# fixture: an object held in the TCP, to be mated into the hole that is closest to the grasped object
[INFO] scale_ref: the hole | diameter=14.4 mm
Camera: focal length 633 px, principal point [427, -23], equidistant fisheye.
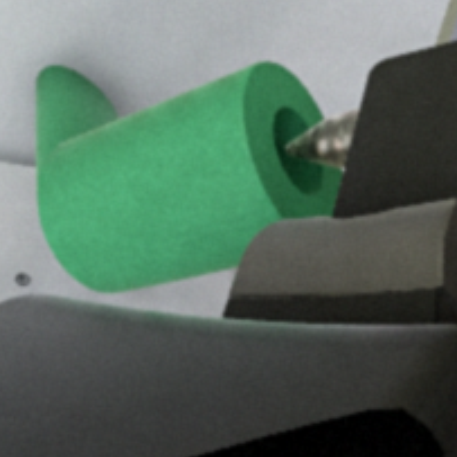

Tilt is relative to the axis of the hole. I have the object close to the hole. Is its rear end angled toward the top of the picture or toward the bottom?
Bottom
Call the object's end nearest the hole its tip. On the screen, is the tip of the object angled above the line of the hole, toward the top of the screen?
Yes
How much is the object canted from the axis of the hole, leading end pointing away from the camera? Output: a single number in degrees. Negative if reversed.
7
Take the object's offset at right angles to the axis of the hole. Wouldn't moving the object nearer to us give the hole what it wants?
No
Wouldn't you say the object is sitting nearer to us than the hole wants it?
Yes
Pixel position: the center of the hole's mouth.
[299, 150]
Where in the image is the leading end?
[287, 150]
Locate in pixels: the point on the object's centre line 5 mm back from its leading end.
[317, 145]
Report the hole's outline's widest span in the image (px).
93 px
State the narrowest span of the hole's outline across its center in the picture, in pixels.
40 px
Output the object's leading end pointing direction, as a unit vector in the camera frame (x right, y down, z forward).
[-0.92, 0.26, 0.31]
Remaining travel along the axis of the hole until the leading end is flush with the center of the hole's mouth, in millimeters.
2.7 mm
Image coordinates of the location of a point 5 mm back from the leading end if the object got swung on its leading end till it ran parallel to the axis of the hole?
[318, 139]
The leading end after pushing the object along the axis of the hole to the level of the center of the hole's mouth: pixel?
[271, 155]
